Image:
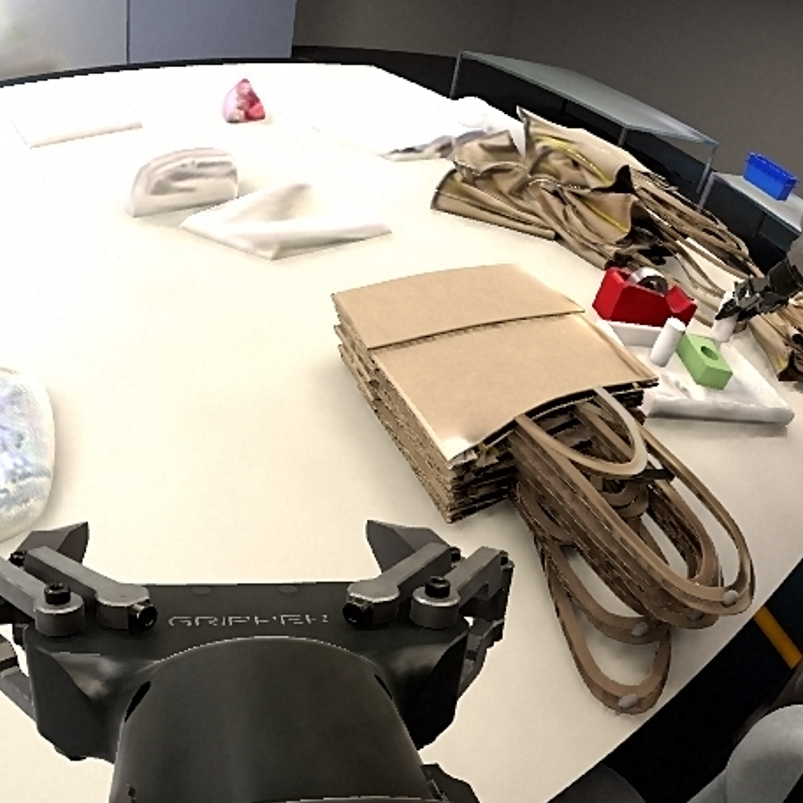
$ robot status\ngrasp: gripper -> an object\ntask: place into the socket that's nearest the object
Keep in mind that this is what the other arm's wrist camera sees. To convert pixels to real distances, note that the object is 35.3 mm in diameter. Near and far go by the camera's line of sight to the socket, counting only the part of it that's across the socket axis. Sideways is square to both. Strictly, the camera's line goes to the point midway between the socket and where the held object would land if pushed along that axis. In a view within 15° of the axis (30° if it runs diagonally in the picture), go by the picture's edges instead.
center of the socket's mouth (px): [709, 353]
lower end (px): [719, 338]
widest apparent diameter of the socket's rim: 22 px
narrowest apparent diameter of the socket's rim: 8 px
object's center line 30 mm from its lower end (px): [725, 322]
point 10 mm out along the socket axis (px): [712, 348]
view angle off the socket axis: 68°
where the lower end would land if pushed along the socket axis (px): [710, 354]
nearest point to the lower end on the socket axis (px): [718, 337]
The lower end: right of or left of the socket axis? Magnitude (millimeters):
Hard to tell from this view: somewhere between 7 mm left and 7 mm right. I'd look again from closer, or from another side.
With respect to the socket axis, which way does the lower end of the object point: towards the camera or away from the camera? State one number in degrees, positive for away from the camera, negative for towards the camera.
-5
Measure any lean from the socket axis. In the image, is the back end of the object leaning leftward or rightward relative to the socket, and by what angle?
Leftward, 8°
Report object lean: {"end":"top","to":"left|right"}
{"end":"top","to":"left"}
